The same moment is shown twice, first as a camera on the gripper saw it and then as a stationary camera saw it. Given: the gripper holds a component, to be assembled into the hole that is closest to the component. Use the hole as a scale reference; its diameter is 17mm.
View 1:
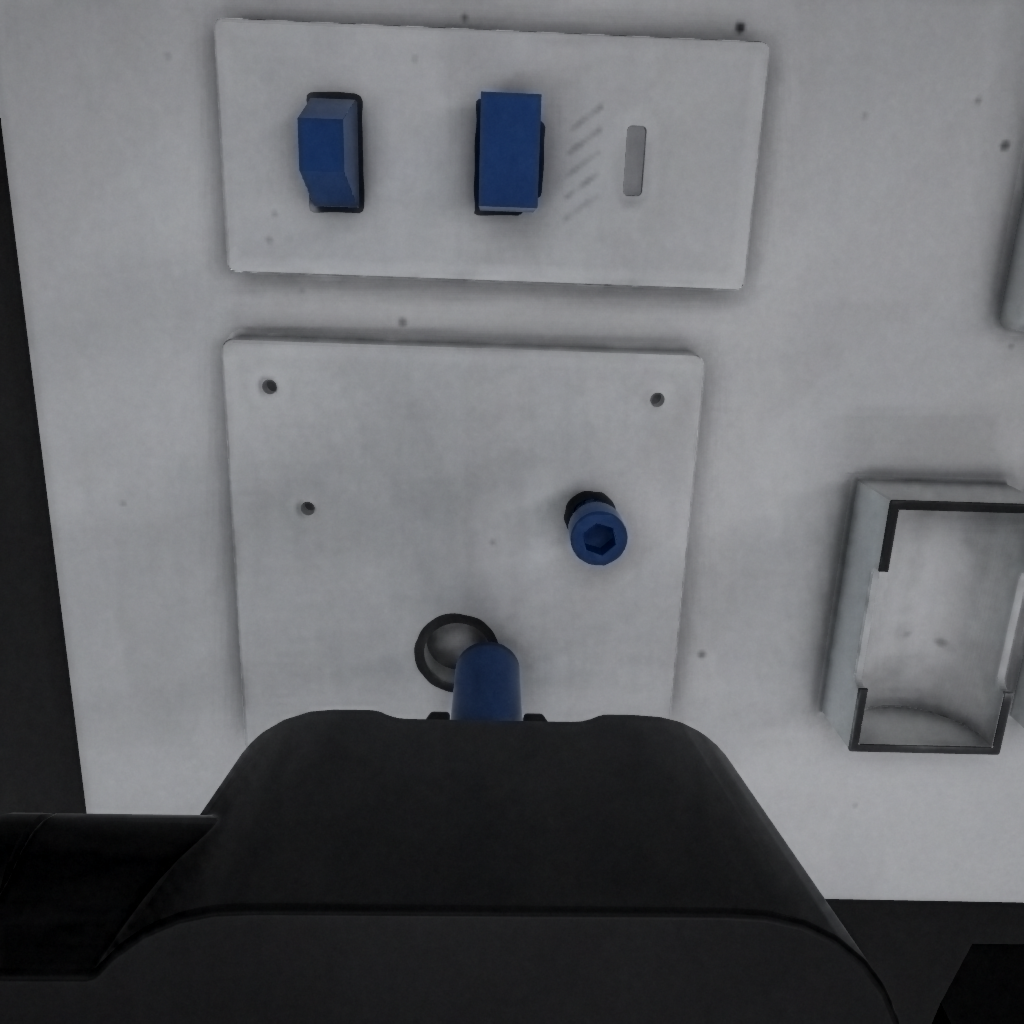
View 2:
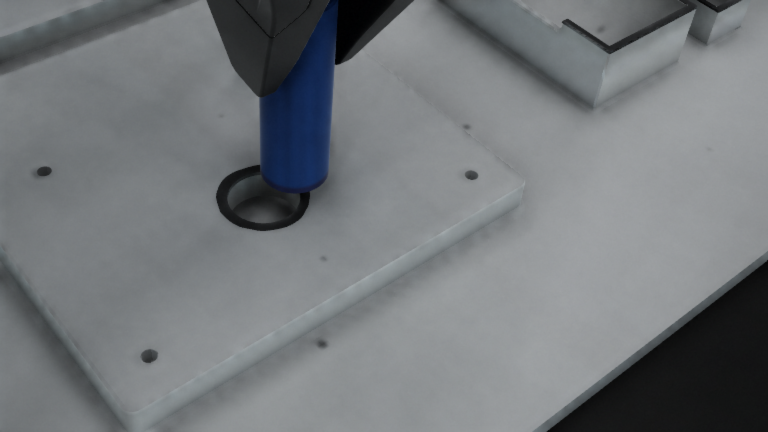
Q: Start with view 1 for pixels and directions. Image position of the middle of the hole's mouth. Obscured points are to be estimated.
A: (457, 653)
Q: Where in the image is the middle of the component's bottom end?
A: (487, 669)
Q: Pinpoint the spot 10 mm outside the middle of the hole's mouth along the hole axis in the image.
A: (455, 672)
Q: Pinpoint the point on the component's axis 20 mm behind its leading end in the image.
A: (486, 711)
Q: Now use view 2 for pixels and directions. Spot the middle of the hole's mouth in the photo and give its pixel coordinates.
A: (264, 196)
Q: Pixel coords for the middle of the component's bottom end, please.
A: (294, 170)
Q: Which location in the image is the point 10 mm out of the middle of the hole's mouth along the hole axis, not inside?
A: (263, 166)
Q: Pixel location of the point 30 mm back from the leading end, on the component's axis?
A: (296, 69)
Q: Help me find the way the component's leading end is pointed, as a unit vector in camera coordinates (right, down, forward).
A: [-0.08, 0.68, 0.72]
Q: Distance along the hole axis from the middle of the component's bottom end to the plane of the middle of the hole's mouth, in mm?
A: 5.3 mm
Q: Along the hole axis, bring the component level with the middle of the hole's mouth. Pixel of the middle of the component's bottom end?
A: (294, 187)
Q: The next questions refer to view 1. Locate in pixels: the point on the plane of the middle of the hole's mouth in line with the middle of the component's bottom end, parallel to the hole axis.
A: (487, 660)
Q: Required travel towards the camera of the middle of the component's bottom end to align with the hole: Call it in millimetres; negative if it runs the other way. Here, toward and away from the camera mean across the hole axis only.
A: 1.3
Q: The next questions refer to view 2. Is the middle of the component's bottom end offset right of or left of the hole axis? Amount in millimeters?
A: right, 7.2 mm
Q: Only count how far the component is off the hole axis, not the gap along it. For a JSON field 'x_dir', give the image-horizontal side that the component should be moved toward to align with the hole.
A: left
